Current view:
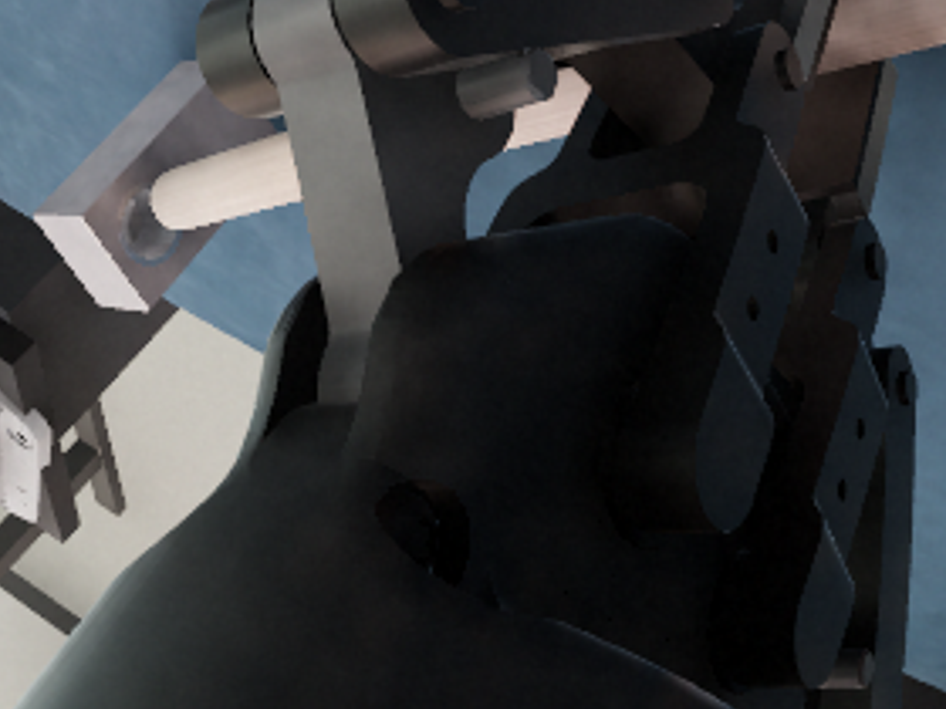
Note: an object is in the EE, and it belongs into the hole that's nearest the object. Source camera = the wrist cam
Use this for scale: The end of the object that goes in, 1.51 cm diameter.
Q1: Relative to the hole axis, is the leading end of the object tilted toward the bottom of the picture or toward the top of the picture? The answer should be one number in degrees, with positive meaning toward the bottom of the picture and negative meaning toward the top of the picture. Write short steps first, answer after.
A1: Leading end at (171, 201)
50 mm back along its center line: (311, 167)
If it were straight, that would be at (321, 202)
The difference has a component of 34.7 px toward the top of the picture
At about 4.76 px/mm, that's 34.7 / 4.76 = 7.3 mm
Its tail end leans asin(7.3 / 50) = 8° that way, so its leading end points toward the bottom of the picture
So: +8

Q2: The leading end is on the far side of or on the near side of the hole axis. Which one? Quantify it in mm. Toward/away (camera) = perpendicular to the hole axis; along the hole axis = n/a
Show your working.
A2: Leading end at (171, 201), hole at (150, 224)
Gap along the axis ≈ 5.6 mm
Pushed straight in, it lands at (157, 201)
Its miss has a component of 6.5 px to the far side
Scale that way ≈ 3.24 px/mm
Offset = 6.5 / 3.24 = 2.0 mm
So: Far side, 2.0 mm

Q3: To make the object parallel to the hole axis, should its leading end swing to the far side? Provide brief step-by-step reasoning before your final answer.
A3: Leading end at (171, 201)
50 mm back along its center line: (311, 167)
If it were straight, that would be at (321, 202)
The difference has a component of 8.1 px to the near side
At about 3.34 px/mm, that's 8.1 / 3.34 = 2.4 mm
Its tail end leans asin(2.4 / 50) = 3° that way, so its leading end points to the far side
So: No

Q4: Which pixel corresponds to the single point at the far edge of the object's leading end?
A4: (194, 202)

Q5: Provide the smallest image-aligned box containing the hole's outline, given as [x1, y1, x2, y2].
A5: [122, 189, 177, 259]

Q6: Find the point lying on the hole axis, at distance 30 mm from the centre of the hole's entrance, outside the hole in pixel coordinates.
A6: (232, 226)

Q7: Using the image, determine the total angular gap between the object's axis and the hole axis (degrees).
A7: 9 degrees
